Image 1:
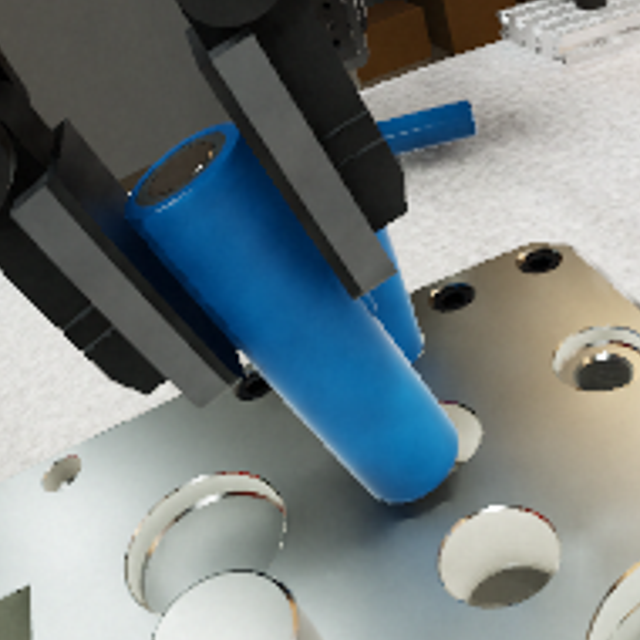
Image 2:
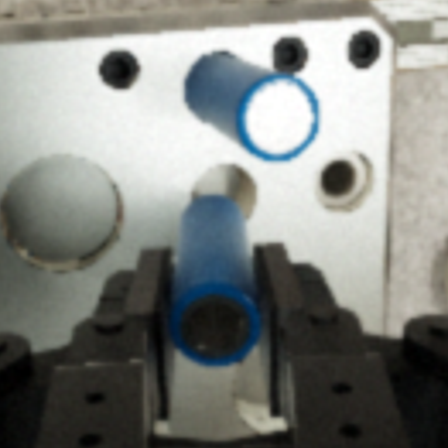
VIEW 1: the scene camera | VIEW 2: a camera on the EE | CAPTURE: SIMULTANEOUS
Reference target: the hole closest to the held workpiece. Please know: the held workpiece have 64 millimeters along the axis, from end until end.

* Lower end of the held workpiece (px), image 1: [412, 458]
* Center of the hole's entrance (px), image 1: [428, 438]
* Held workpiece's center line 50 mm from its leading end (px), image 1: [238, 244]
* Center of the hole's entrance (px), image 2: [224, 198]
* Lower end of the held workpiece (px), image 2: [212, 225]
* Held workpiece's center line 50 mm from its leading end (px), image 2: [214, 298]
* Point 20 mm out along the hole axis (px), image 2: [245, 218]
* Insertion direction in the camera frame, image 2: [-0.23, -0.33, 0.92]
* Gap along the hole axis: 3 mm
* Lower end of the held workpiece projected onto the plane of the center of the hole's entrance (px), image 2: [209, 221]
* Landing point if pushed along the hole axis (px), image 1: [417, 471]
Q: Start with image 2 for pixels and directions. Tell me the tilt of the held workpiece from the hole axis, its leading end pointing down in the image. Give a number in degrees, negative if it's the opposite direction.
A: -1
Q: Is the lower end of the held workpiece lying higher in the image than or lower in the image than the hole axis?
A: Lower
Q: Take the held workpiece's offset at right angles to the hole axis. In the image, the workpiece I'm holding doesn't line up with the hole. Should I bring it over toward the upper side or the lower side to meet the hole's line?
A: upper
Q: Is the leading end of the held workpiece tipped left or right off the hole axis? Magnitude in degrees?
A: Right, 14°
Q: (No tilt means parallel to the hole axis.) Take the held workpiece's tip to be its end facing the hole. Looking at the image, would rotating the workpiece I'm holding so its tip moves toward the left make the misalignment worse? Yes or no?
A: No
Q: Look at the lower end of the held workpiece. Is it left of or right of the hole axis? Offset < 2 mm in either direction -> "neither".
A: Left
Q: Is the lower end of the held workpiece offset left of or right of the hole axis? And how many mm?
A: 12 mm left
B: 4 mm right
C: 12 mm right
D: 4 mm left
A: D
